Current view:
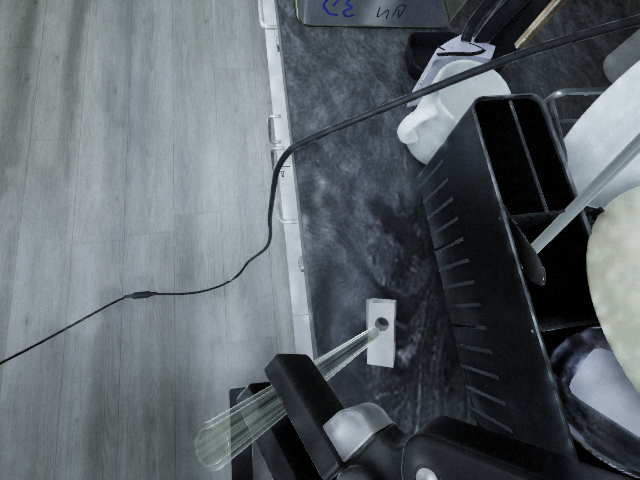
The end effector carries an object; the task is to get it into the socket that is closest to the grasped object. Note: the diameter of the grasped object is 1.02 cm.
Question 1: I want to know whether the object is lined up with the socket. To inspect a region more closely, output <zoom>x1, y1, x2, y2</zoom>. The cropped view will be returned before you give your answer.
<zoom>330, 280, 430, 380</zoom>
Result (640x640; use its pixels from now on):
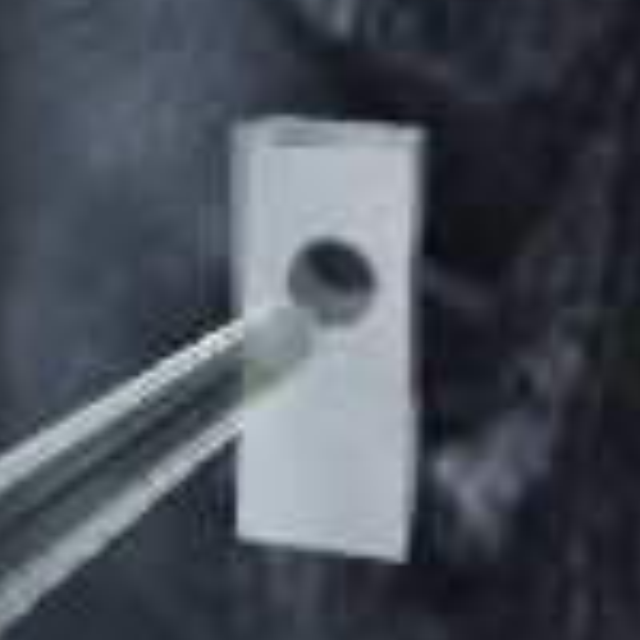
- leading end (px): (289, 336)
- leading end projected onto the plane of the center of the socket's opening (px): (297, 321)
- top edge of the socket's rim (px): (330, 237)
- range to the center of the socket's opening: 28.7 cm

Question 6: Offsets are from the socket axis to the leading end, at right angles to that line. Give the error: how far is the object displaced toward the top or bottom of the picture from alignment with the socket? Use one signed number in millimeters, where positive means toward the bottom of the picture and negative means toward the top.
+5.6 mm
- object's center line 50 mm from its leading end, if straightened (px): (238, 427)

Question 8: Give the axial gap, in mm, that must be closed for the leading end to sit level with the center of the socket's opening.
Unclear from nearly end-on: about 0 to 17 mm. A side view would settle it.
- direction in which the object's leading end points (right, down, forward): [0.35, 0.16, 0.92]

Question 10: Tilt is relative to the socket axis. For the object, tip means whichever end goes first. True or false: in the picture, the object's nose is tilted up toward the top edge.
False

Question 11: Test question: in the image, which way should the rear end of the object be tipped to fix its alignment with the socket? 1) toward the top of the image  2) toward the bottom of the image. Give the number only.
2

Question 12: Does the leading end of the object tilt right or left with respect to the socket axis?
right

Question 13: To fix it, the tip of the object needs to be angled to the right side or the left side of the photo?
It needs to be angled to the left side.
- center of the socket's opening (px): (331, 283)
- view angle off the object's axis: 13 degrees
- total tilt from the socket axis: 6 degrees
